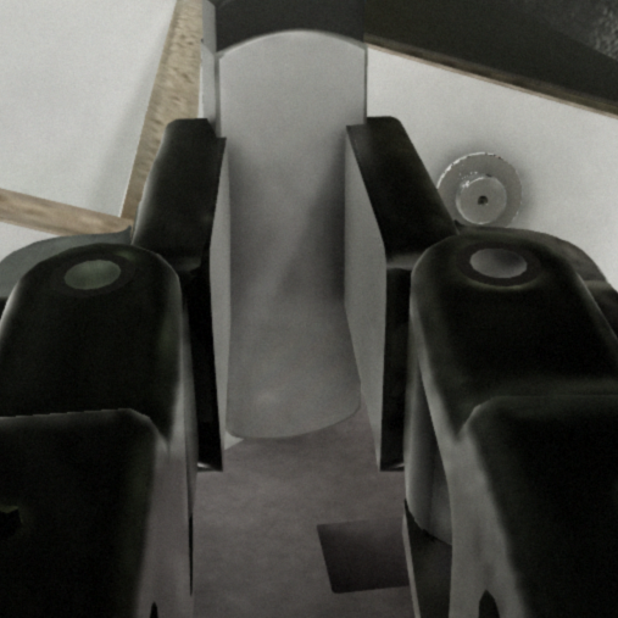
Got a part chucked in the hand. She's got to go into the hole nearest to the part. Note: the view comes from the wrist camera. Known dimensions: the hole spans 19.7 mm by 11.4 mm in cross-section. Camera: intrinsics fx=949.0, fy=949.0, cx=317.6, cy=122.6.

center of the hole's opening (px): [407, 549]
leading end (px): [286, 418]
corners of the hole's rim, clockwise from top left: [316, 524], [473, 509], [505, 575], [332, 594]
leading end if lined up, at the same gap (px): [410, 480]
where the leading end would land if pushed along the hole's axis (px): [286, 481]
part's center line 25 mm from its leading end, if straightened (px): [287, 232]
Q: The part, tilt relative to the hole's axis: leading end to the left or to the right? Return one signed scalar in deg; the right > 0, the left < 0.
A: 1
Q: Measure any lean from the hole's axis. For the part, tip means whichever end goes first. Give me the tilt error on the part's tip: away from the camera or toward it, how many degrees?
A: Away from the camera, 2°
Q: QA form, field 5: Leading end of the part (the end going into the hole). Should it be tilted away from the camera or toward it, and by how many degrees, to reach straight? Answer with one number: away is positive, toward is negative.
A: -2°
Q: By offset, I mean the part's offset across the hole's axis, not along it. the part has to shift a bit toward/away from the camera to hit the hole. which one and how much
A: toward, 12 mm
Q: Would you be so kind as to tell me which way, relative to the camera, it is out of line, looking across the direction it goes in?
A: Away from the camera
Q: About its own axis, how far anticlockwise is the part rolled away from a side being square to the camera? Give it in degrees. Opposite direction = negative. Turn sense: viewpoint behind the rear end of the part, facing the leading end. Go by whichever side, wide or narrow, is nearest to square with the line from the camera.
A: 14
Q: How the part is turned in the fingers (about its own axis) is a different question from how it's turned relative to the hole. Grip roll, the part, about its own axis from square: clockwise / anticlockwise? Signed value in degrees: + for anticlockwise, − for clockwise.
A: 13
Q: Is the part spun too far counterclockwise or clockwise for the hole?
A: Counterclockwise
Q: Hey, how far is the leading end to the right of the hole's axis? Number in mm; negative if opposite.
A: -15
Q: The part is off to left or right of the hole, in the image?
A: Left
